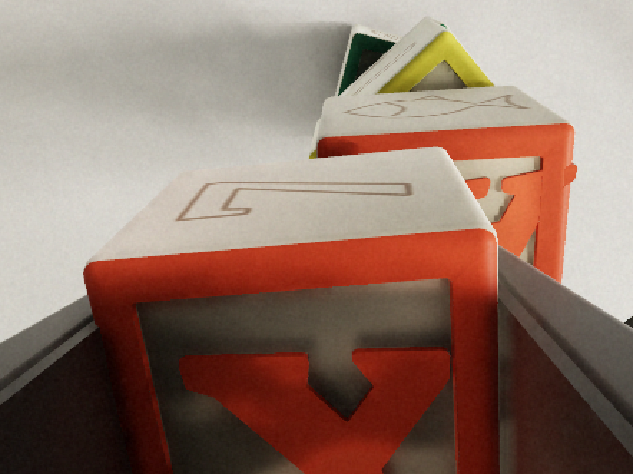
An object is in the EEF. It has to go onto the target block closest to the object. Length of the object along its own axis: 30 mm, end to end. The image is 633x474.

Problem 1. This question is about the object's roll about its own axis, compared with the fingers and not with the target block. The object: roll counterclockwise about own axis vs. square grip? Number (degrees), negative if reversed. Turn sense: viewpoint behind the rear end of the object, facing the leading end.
2

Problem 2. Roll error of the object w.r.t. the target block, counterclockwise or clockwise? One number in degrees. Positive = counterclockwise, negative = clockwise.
3

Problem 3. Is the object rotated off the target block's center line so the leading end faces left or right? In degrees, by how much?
0°

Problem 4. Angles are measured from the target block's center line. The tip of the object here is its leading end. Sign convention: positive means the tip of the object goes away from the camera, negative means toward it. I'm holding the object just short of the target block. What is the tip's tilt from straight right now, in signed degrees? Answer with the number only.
2

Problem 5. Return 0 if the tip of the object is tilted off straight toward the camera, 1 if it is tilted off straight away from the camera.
1
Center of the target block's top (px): (444, 251)
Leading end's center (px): (323, 282)
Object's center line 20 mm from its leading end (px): (313, 365)
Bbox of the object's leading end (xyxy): [176, 143, 456, 399]
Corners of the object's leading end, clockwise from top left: (176, 169), (447, 143), (456, 384), (219, 399)
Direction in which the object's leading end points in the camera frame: [0.05, -0.38, 0.92]
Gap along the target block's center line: 5.8 mm
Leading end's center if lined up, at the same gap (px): (450, 269)
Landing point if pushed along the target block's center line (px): (325, 263)
